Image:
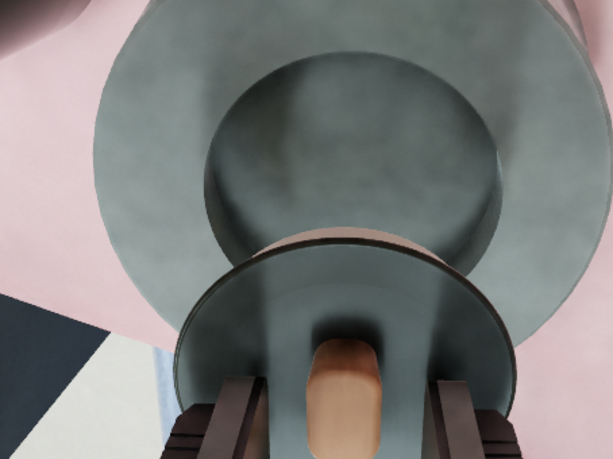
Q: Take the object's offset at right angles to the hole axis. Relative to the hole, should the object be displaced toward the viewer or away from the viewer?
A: Toward the viewer
